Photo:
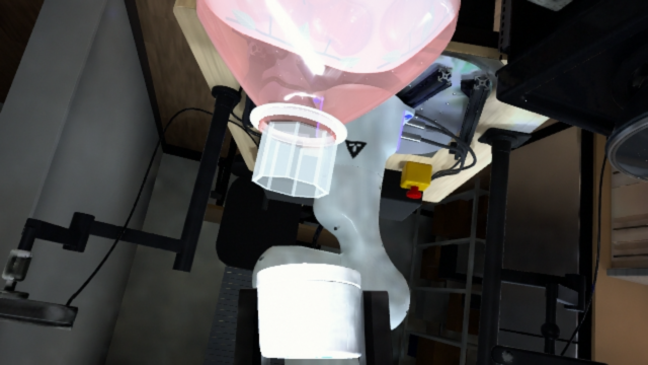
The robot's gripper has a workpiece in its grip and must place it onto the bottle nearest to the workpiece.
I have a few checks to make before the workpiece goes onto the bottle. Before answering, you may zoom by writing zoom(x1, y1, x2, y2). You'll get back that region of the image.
zoom(180, 85, 460, 365)
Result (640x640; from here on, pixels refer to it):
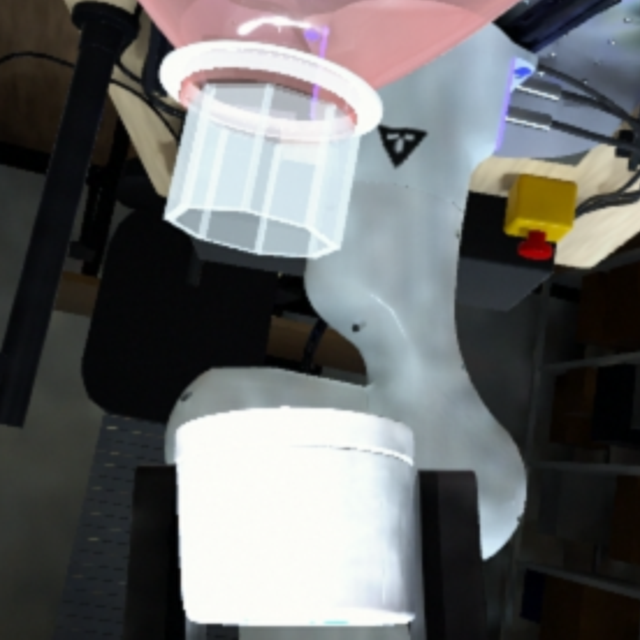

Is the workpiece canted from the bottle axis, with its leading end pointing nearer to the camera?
no

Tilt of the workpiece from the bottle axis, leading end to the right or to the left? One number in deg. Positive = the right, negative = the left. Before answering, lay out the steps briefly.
Leading end at (295, 433)
20 mm back along its center line: (292, 596)
If it were straight, that would be at (266, 593)
The difference has a component of 25.1 px to the right
At about 8.0 px/mm, that's 25.1 / 8.0 = 3.1 mm
Its back end leans asin(3.1 / 20) = 9° that way, so its leading end points to the left
Answer: -9

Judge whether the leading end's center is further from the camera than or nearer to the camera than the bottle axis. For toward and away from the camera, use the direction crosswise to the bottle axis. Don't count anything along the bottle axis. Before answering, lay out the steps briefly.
Leading end at (295, 433), bottle at (252, 233)
Gap along the axis ≈ 26.1 mm
Pushed straight on, it lands at (329, 244)
Its miss has a component of 3.8 px nearer to the camera
Scale that way ≈ 1.68 px/mm
Offset = 3.8 / 1.68 = 2.3 mm
Answer: nearer

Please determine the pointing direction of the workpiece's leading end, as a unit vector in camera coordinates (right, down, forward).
[0.00, -0.91, 0.41]

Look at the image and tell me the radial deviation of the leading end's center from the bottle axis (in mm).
11.0 mm
